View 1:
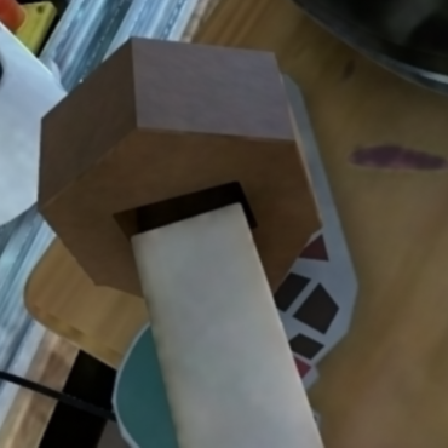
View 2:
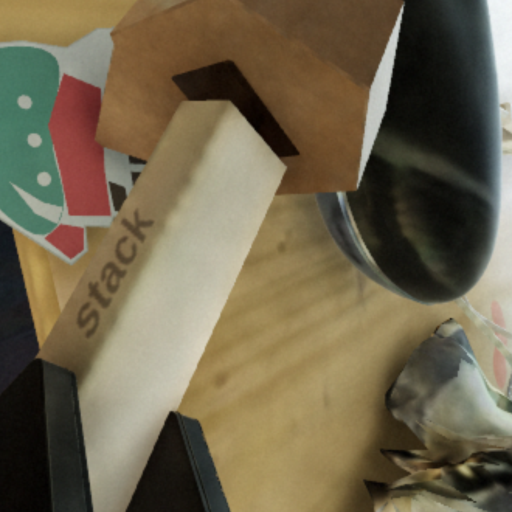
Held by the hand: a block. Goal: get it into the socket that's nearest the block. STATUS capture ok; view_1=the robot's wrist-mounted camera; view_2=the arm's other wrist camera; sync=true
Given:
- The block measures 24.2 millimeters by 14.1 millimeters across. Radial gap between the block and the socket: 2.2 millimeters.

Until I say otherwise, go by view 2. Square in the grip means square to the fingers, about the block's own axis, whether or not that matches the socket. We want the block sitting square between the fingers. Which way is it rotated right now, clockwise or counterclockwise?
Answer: Right now it's rotated clockwise, by 9°.
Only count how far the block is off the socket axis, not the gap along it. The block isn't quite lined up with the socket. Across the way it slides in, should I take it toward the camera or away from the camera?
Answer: away
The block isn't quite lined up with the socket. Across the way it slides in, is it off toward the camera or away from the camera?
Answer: toward
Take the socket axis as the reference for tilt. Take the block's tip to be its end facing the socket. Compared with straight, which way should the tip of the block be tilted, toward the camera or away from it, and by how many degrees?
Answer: Away from the camera, 10°
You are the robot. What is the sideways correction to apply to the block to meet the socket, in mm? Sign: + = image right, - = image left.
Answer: -1.9 mm
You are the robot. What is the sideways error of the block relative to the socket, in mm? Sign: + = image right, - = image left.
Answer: +1.9 mm
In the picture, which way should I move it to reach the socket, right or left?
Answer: left
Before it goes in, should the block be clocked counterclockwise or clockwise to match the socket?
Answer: counterclockwise
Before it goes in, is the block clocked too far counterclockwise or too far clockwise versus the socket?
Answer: clockwise
